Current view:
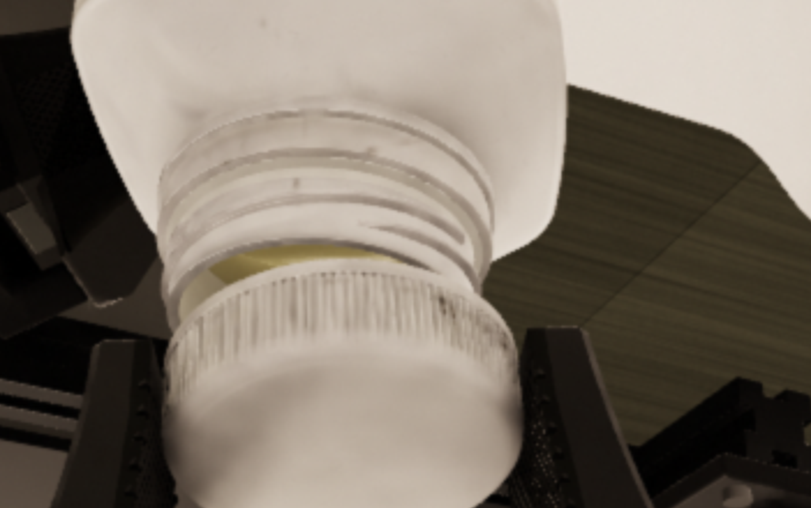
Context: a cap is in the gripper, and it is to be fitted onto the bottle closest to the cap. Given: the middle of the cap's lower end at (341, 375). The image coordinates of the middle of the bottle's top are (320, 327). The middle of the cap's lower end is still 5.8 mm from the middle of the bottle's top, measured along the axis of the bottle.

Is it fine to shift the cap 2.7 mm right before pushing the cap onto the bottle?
Not yet. That move goes the wrong way. Swing the cap's back end 4° left and 8° away from the camera, pivoting on its leading end. Shift the cap 2.7 mm left. Then push it straight on.
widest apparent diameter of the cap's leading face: 352 px
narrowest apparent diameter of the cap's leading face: 213 px
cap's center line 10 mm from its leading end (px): (344, 448)
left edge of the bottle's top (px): (164, 318)
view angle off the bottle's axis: 59°
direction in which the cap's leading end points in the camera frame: [-0.06, -0.80, 0.60]
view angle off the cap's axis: 53°
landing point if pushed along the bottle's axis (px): (343, 331)
